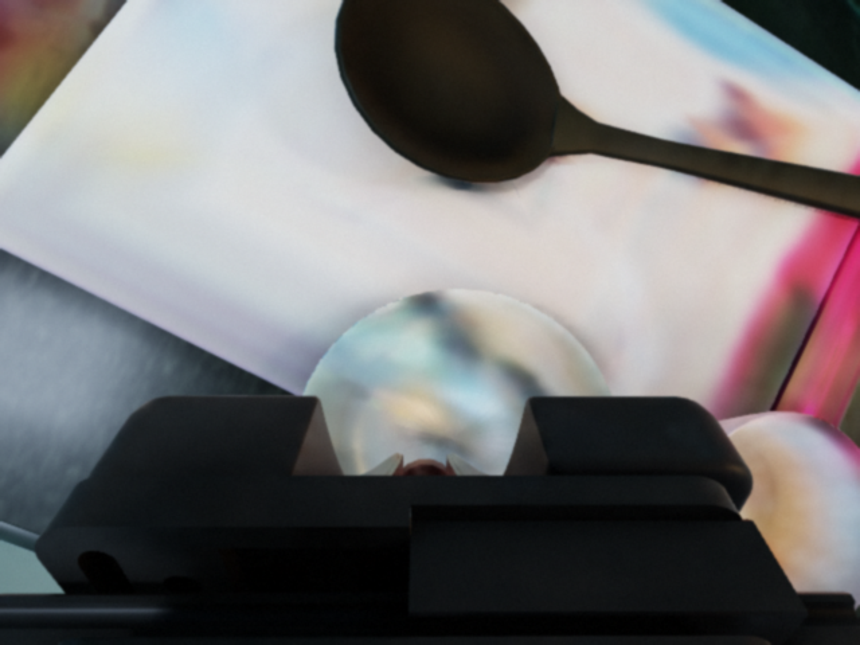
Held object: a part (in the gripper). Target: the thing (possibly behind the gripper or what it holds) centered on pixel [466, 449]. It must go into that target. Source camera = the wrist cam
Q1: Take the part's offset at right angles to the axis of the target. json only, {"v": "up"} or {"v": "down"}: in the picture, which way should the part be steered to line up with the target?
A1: {"v": "up"}
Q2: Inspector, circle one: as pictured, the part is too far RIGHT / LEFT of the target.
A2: Left
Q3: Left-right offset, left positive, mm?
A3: 15.1 mm
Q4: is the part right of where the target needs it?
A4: no
